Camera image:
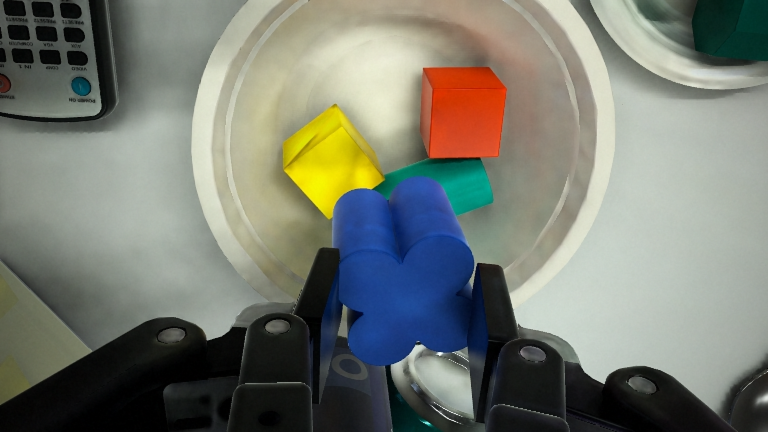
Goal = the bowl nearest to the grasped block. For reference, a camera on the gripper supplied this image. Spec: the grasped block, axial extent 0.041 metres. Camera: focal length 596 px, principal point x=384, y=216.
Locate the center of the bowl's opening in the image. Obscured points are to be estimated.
x=407, y=163
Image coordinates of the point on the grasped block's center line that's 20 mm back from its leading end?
x=401, y=264
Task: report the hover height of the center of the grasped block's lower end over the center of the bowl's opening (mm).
34.2
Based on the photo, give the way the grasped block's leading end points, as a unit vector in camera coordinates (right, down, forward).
[-0.07, -0.42, 0.91]
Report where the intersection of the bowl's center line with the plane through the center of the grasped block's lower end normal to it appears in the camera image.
x=419, y=195
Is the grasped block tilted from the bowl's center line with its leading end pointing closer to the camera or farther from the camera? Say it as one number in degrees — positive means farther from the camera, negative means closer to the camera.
-2.4
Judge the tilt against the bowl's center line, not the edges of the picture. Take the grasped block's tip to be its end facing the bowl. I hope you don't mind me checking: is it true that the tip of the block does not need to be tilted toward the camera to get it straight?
Yes
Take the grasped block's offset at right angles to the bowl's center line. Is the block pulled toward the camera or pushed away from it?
pushed
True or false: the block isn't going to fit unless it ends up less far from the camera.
True
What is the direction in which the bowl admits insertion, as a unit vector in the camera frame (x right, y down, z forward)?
[-0.07, -0.38, 0.92]
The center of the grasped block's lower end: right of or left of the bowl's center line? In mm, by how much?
10.7 mm left
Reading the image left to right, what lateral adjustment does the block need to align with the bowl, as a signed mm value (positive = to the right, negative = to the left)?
+10.7 mm
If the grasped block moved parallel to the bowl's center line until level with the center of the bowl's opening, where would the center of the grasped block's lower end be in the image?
x=386, y=196
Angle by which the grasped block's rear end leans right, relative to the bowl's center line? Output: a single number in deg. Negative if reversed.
-1.1
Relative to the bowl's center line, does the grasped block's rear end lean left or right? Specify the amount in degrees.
1.1° left
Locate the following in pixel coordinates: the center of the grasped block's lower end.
x=395, y=233
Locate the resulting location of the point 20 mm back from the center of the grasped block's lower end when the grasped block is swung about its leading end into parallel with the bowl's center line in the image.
x=401, y=261
